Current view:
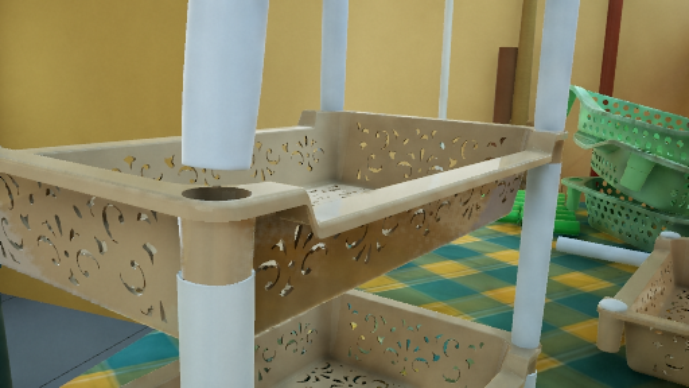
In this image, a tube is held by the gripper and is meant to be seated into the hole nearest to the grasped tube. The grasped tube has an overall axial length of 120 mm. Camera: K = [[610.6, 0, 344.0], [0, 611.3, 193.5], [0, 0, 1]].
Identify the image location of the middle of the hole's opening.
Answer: (217, 193)
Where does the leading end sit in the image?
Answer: (216, 166)
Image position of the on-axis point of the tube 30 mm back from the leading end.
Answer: (226, 30)
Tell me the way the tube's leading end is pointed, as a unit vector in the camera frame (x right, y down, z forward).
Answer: [-0.10, 0.99, 0.10]
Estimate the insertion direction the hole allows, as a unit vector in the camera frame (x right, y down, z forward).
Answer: [-0.03, 0.98, 0.20]
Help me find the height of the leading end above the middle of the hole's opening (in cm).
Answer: 0.70 cm
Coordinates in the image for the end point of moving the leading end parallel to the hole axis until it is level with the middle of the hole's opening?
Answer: (216, 197)
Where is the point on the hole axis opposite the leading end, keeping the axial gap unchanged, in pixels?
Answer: (216, 164)
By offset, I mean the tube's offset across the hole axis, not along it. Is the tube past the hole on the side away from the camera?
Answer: No
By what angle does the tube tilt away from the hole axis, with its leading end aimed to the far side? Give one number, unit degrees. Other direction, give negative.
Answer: -5
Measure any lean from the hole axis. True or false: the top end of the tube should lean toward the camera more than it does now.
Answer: True
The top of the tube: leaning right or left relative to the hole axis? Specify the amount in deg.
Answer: right, 5°
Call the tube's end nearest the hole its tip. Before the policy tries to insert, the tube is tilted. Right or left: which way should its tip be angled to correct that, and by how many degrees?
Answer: Right, 5 degrees
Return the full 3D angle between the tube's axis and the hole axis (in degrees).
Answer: 7°
